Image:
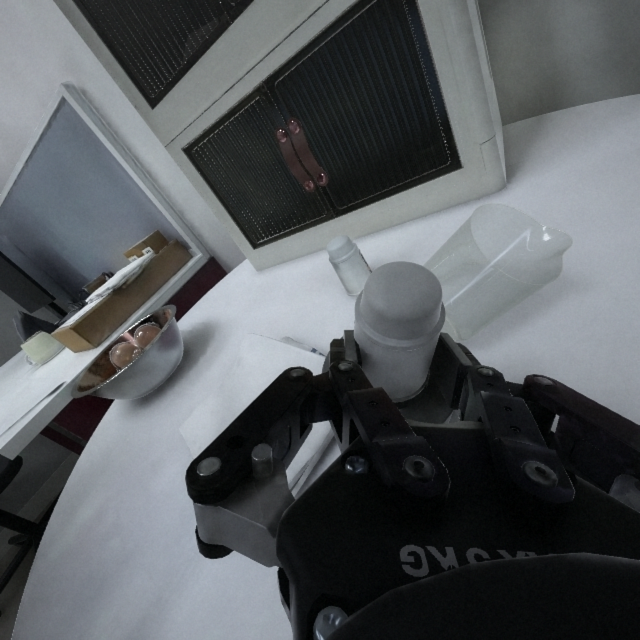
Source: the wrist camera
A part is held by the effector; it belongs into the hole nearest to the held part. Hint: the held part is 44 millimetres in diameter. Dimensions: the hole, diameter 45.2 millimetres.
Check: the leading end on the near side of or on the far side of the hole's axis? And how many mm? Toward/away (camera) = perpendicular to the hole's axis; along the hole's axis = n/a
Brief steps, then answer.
Leading end at (388, 365), hole at (387, 373)
Gap along the axis ≈ 6.2 mm
Pushed straight in, it lands at (388, 371)
Its miss has a component of 1.5 px to the far side
Scale that way ≈ 1.49 px/mm
Offset = 1.5 / 1.49 = 1.0 mm
Final answer: 1.0 mm to the far side

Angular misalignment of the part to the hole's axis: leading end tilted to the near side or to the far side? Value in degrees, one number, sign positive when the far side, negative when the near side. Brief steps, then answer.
If it were straight, the part would be seen about 32° from end-on
It's seen about 27° from end-on
Its tail end leans 32 - 27 = 5° to the near side, so its leading end points to the far side
Final answer: 5

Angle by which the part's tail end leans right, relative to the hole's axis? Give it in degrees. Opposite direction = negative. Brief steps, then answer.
Leading end at (388, 365)
50 mm back along its center line: (399, 314)
If it were straight, that would be at (390, 306)
The difference has a component of 8.6 px right
At about 2.32 px/mm, that's 8.6 / 2.32 = 3.7 mm
Its tail end leans asin(3.7 / 50) = 4° that way, so its leading end points left
Final answer: 4
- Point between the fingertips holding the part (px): (391, 348)
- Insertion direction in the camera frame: [0.15, 0.64, 0.75]
